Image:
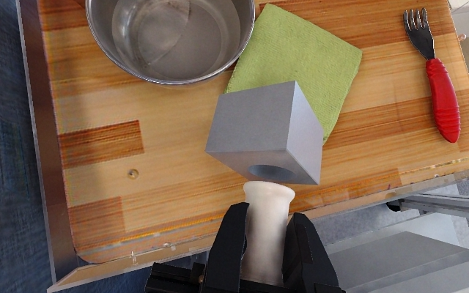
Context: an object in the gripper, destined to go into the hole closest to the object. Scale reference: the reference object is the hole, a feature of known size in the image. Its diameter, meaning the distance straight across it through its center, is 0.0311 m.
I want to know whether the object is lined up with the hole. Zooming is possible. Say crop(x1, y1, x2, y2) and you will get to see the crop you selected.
crop(180, 93, 380, 293)
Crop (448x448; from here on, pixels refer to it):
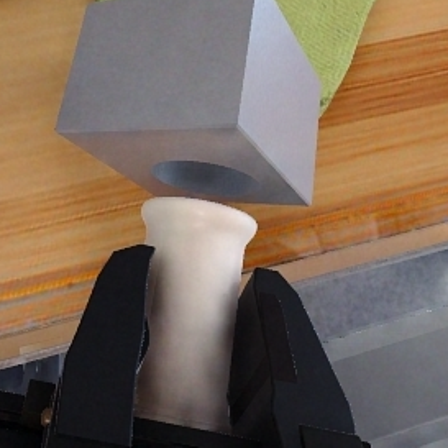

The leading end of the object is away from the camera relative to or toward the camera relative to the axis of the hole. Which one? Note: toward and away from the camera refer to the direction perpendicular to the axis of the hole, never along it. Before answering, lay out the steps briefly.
Leading end at [198, 213], hole at [204, 179]
Gap along the axis ≈ 11.6 mm
Pushed straight in, it lands at [205, 171]
Its miss has a component of 8.4 px toward the camera
Scale that way ≈ 1.06 px/mm
Offset = 8.4 / 1.06 = 7.9 mm
Answer: Toward
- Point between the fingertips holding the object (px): [188, 289]
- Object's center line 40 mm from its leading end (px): [174, 375]
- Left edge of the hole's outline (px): [150, 170]
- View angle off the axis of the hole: 73°
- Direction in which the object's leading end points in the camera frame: [0.20, -0.91, 0.36]
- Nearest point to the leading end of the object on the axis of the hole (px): [198, 219]
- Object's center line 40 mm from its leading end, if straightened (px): [173, 375]
